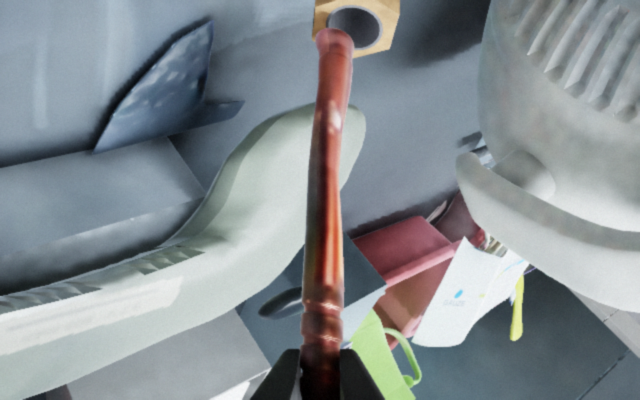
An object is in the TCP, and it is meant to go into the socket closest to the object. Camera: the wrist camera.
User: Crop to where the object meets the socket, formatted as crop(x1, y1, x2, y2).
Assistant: crop(210, 0, 420, 210)
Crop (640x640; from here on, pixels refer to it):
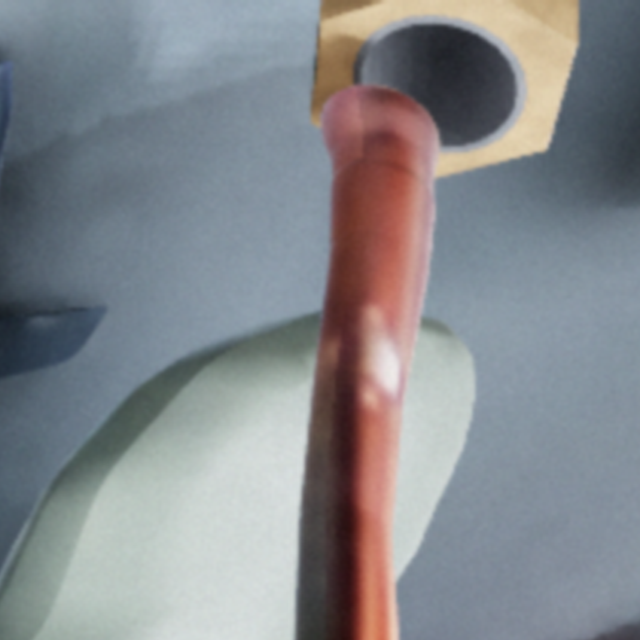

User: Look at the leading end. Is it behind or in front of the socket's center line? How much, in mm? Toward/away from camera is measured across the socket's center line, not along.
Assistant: Behind, 0.2 mm

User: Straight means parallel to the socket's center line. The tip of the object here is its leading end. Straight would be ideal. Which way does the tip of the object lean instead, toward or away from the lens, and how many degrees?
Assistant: Toward the lens, 4°

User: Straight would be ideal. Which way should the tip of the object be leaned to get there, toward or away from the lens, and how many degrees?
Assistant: Away from the lens, 4°

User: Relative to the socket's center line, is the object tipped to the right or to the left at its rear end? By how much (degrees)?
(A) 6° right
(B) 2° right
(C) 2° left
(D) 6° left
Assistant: B
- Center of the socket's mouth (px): (438, 88)
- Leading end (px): (379, 118)
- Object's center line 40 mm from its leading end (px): (360, 548)
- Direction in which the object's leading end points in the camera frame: [0.05, -0.93, 0.37]
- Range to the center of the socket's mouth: 14.9 cm
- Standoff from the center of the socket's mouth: 3.6 mm
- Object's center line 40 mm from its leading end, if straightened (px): (345, 532)
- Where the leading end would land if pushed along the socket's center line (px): (382, 86)
